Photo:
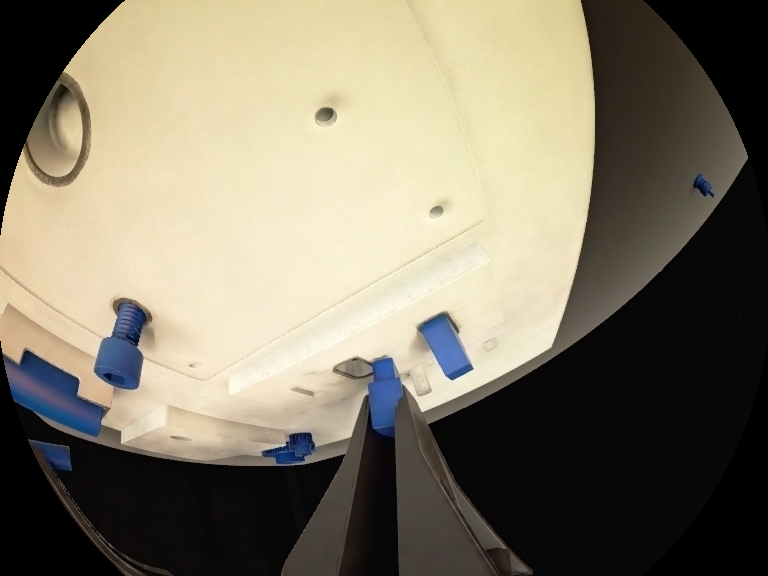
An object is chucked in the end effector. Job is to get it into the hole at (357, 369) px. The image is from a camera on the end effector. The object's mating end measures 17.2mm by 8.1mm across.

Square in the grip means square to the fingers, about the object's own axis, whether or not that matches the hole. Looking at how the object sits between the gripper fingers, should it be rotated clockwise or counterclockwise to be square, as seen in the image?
Counterclockwise
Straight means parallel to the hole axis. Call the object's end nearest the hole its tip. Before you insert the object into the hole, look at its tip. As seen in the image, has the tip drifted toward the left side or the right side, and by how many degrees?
The right side, 7 degrees
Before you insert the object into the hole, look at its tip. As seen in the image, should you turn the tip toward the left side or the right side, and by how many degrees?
The left side, 7 degrees
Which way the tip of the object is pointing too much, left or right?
It points too much to the right.
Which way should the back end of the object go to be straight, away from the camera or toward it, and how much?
Away from the camera, 5 degrees.
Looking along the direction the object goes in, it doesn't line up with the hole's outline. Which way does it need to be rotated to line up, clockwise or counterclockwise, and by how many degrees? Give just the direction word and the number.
counterclockwise 16
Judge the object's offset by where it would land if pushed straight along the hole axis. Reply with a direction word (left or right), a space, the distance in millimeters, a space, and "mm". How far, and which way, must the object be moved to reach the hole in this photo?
left 11.2 mm
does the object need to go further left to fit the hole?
yes
